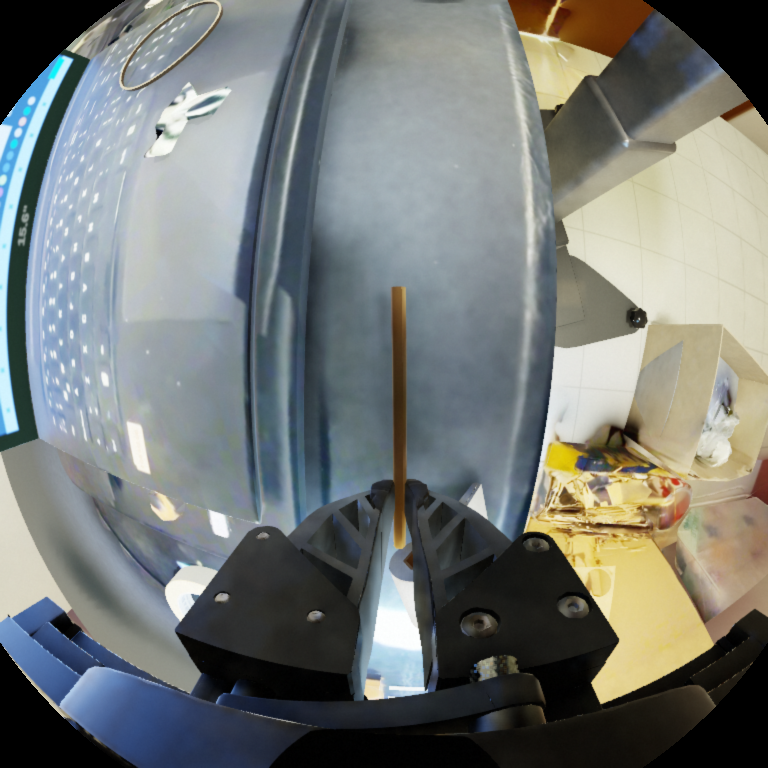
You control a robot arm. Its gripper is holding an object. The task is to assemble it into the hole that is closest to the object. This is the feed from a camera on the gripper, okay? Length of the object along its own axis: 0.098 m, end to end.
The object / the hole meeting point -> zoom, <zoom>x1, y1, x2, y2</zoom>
<zoom>370, 480, 490, 600</zoom>
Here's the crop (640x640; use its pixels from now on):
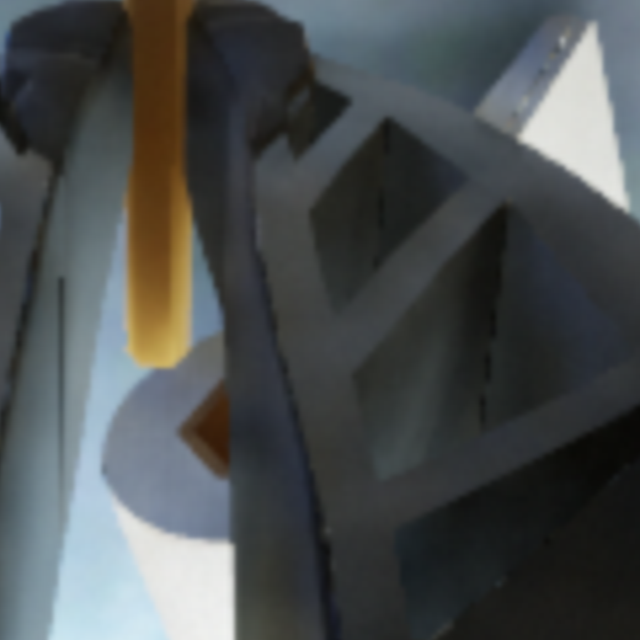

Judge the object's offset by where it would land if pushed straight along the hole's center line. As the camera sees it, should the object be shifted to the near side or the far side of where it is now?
the near side

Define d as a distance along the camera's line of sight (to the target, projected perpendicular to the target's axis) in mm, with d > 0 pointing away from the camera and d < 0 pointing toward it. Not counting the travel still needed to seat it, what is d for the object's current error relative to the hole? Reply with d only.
8.9

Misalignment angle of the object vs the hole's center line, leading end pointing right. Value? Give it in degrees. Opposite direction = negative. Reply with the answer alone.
-15

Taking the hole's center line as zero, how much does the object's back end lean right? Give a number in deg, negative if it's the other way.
15

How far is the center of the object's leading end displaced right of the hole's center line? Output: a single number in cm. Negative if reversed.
-0.59

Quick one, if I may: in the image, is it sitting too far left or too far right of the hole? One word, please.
left

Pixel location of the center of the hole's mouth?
(265, 421)

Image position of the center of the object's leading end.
(157, 350)

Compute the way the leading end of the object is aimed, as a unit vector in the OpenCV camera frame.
[0.02, 0.98, 0.20]

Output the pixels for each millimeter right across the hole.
13.8

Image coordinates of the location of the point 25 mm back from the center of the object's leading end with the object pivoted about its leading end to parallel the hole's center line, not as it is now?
(65, 87)

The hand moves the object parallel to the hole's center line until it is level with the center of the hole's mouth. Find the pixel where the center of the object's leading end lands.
(166, 376)

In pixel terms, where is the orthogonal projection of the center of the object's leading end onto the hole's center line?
(257, 395)
